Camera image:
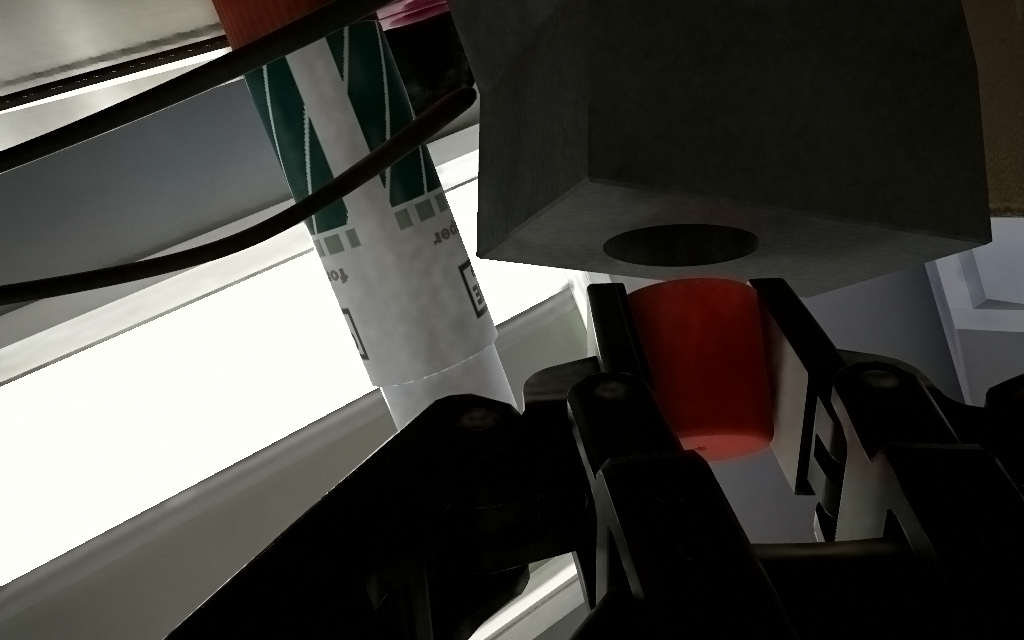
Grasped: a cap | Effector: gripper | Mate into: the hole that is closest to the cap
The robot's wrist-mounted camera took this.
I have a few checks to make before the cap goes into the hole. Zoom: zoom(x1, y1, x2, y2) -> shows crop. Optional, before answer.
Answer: zoom(480, 200, 880, 600)
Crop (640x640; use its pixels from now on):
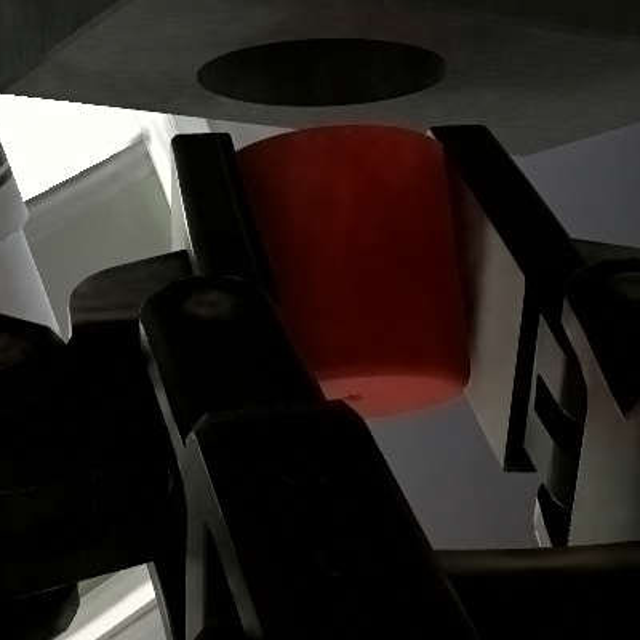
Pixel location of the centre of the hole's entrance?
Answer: (321, 75)
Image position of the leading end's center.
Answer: (327, 168)
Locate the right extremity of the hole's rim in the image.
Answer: (449, 71)
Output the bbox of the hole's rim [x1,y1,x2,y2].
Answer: [196, 38, 449, 106]
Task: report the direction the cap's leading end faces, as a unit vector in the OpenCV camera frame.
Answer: [-0.04, -0.94, 0.35]
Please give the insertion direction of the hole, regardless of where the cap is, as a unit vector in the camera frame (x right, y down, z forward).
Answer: [0.02, -0.98, 0.20]
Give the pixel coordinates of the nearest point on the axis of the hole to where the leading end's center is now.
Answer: (323, 169)
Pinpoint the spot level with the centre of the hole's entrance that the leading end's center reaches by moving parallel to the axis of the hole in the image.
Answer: (326, 75)
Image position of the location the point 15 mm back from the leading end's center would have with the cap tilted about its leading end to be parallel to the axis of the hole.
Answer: (330, 300)
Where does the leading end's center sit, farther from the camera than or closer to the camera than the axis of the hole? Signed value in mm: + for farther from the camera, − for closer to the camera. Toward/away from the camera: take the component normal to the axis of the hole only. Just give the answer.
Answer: -0.1
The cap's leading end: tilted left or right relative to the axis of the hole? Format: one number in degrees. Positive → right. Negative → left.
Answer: -5
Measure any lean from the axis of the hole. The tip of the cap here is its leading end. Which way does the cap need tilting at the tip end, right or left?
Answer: Right
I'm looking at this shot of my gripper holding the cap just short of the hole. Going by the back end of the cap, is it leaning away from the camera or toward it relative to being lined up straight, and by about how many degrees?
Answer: Toward the camera, 8°
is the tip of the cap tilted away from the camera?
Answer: yes
